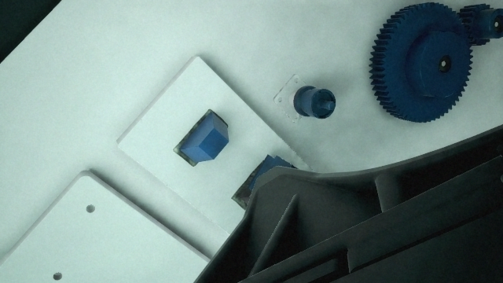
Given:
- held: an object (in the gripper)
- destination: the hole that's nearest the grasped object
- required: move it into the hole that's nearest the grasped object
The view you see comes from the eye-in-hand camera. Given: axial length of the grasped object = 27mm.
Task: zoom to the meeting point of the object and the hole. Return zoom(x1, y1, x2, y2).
zoom(200, 90, 320, 210)
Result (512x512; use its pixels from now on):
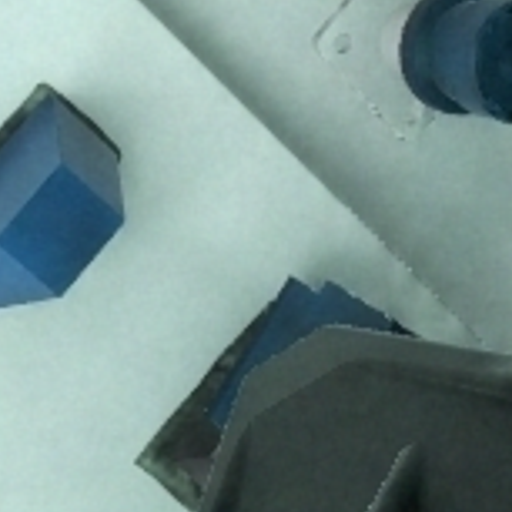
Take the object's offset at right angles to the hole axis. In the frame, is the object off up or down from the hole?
up
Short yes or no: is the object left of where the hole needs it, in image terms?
No
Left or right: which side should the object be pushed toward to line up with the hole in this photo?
left
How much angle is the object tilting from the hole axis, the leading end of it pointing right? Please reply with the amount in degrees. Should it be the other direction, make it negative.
+3
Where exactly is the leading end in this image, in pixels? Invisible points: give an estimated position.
(279, 362)
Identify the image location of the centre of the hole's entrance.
(250, 418)
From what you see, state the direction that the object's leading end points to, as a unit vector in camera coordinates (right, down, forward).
[-0.33, -0.22, 0.92]
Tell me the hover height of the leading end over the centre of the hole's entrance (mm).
3.0
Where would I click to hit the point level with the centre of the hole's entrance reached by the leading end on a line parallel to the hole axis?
(267, 355)
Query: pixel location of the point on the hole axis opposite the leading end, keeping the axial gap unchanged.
(261, 426)
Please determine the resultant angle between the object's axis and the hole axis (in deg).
4
